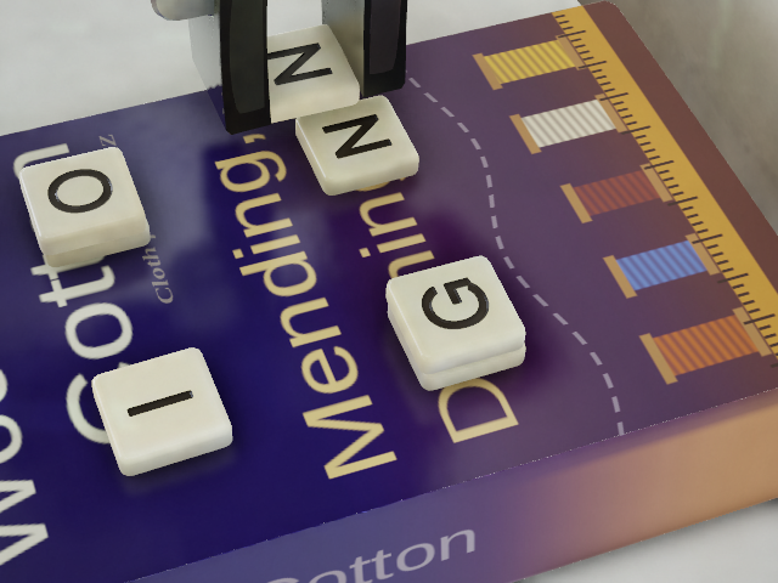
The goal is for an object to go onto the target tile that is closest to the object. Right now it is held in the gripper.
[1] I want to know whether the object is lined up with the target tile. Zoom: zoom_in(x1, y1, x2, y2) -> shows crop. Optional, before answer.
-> zoom_in(90, 0, 520, 430)
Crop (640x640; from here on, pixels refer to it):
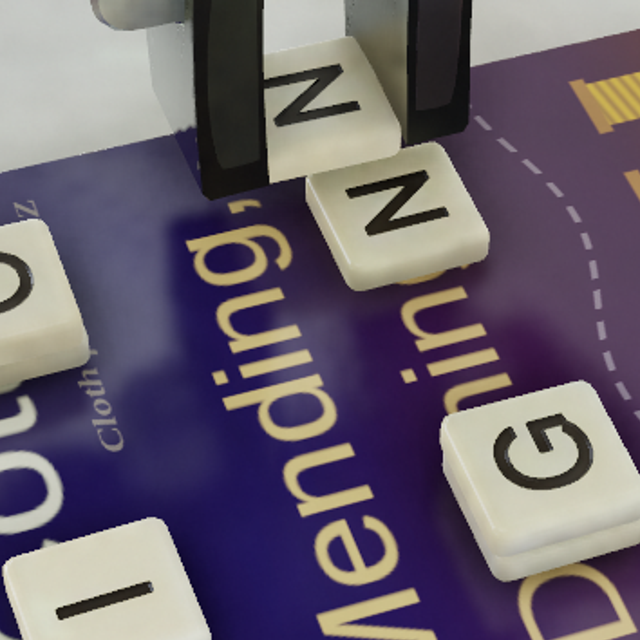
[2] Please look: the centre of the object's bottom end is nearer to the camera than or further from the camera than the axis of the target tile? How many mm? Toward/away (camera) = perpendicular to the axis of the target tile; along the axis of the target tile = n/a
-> Further, 8.0 mm
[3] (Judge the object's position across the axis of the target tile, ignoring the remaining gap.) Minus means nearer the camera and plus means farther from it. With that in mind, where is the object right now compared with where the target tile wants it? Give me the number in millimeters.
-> +8.0 mm
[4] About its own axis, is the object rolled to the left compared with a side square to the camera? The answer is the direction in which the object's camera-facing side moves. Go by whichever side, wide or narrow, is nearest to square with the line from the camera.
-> No
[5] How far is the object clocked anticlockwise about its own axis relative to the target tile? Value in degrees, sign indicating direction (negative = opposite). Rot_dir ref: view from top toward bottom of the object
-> -1
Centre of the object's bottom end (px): (308, 119)
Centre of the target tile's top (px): (396, 201)
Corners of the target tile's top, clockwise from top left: (300, 169), (440, 135), (494, 235), (351, 271)
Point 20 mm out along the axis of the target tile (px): (400, 85)
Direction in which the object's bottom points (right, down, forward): [-0.04, 0.62, 0.78]
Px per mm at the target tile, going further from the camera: 5.5
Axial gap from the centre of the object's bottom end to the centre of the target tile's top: 6.7 mm
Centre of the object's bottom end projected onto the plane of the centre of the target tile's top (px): (309, 157)
